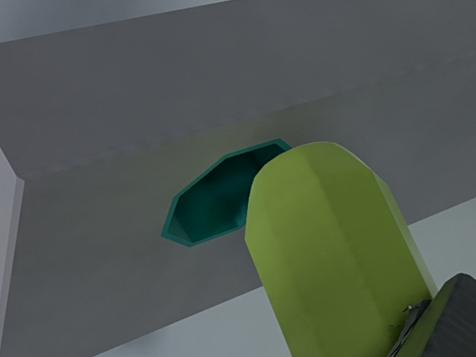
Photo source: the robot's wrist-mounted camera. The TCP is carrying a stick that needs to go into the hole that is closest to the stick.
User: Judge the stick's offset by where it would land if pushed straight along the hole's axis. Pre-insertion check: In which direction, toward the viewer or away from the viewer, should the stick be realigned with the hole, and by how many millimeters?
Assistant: Away from the viewer, 6 mm
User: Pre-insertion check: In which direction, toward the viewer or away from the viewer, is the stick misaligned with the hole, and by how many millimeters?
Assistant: Toward the viewer, 6 mm
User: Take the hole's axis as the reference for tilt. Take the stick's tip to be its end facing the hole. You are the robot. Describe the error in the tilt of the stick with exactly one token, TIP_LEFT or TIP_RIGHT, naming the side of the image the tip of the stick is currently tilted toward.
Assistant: TIP_RIGHT
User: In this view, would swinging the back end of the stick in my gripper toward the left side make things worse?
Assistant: Yes
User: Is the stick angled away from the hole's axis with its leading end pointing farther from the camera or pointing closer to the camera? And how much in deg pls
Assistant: closer, 0.2°
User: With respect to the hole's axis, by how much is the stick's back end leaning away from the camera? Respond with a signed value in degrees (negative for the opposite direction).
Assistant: 0.2
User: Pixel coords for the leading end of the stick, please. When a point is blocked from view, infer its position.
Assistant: [297, 167]
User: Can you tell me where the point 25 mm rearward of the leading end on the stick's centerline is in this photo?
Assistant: [373, 338]
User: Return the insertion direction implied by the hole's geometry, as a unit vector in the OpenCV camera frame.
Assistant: [-0.56, -0.74, 0.38]
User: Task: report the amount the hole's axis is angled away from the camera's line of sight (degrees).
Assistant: 64.5°
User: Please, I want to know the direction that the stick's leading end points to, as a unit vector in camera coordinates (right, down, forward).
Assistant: [-0.39, -0.84, 0.38]
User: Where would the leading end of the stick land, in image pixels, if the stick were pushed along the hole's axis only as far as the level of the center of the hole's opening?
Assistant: [278, 141]
